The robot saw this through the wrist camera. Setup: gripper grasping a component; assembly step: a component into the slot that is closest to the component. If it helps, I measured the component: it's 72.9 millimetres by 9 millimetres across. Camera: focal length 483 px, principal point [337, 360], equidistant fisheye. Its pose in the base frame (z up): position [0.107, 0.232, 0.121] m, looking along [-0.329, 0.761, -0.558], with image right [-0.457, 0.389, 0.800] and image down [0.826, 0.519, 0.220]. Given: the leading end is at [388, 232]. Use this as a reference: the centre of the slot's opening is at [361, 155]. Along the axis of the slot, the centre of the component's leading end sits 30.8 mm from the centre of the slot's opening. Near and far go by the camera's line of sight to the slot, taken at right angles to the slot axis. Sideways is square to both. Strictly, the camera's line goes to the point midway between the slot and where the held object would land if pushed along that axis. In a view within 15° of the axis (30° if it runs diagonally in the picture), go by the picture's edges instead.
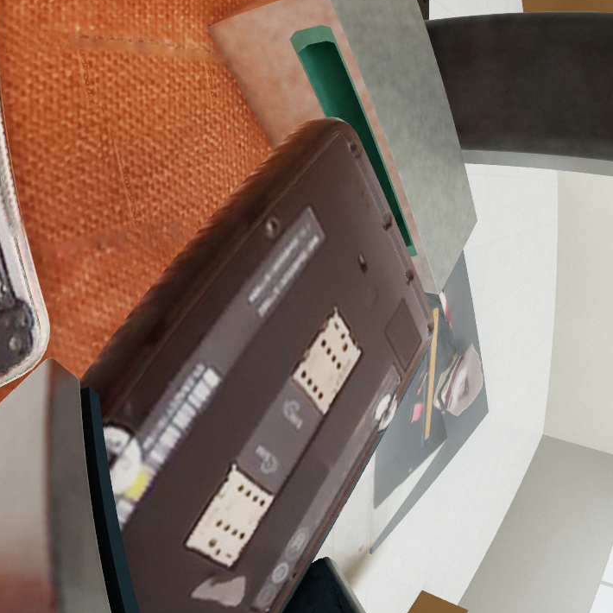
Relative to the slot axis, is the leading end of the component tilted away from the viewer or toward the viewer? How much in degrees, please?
0 degrees
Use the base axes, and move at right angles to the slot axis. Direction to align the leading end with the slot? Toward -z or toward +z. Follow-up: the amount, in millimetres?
23.6 mm -z
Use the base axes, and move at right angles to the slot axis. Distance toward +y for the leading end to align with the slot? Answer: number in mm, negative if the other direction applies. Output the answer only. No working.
-3.0
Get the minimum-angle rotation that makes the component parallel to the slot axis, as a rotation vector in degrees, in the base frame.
[0, 0, 0]
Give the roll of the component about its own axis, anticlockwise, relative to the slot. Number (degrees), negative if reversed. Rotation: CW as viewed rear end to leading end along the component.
2
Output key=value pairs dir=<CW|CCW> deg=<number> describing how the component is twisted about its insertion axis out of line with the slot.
dir=CCW deg=2
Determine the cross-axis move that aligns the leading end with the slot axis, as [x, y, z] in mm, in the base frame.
[-0.2, -3.0, -23.6]
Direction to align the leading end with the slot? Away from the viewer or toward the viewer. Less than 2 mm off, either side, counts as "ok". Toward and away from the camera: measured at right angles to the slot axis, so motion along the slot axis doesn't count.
away
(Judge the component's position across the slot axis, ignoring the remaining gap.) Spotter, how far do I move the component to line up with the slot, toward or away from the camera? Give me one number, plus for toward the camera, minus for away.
-15.0 mm
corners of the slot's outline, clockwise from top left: [295, 47], [332, 39], [412, 247], [381, 243]
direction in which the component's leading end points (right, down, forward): [0.48, -0.79, 0.38]
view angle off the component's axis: 52 degrees
